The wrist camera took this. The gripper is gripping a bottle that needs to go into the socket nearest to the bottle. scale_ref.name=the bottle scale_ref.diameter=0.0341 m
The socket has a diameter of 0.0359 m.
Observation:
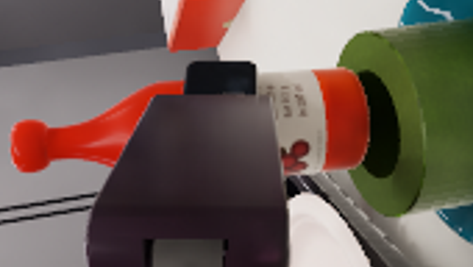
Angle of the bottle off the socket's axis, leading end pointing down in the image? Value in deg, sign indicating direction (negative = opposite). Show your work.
Leading end at (354, 117)
50 mm back along its center line: (203, 130)
If it were straight, that would be at (206, 139)
The difference has a component of 9.8 px up in the image
At about 3.14 px/mm, that's 9.8 / 3.14 = 3.1 mm
Its back end leans asin(3.1 / 50) = 4° that way, so its leading end points down in the image
=> 4
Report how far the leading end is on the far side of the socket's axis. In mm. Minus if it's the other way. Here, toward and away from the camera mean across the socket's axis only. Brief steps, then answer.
Leading end at (354, 117), socket at (371, 124)
Gap along the axis ≈ 4.7 mm
Pushed straight in, it lands at (367, 115)
Its miss has a component of 2.0 px away from the camera
Scale that way ≈ 1.38 px/mm
Offset = 2.0 / 1.38 = 1.4 mm
=> 1.4
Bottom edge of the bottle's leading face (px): (359, 165)
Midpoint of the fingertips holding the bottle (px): (222, 108)
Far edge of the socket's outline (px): (348, 127)
